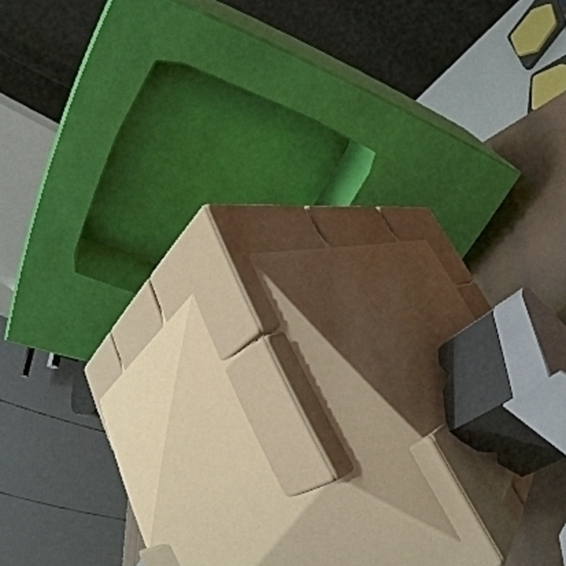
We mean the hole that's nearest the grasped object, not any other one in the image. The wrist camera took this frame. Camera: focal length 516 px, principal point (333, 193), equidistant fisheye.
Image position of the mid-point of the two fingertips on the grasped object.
(334, 431)
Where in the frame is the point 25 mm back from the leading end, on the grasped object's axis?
(312, 408)
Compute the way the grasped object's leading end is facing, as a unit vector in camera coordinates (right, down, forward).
[-0.45, -0.79, 0.42]
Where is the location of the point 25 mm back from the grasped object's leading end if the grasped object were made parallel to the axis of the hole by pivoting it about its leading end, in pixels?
(287, 390)
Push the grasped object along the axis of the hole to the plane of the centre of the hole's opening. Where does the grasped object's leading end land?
(230, 210)
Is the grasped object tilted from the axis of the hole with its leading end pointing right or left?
left
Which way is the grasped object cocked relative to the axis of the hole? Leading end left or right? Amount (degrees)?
8 degrees left
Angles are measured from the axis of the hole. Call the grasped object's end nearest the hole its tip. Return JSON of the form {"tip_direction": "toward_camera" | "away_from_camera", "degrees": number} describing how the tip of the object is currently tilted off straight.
{"tip_direction": "toward_camera", "degrees": 29}
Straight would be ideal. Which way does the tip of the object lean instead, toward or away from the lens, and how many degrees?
Toward the lens, 29°
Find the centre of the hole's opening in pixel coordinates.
(221, 213)
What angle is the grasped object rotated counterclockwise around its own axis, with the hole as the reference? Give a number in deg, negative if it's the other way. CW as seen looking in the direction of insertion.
0
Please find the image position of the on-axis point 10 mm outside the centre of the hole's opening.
(227, 236)
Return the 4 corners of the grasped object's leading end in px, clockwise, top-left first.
(203, 200), (428, 205), (279, 331), (82, 368)
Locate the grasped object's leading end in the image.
(254, 289)
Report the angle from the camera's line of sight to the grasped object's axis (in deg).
71
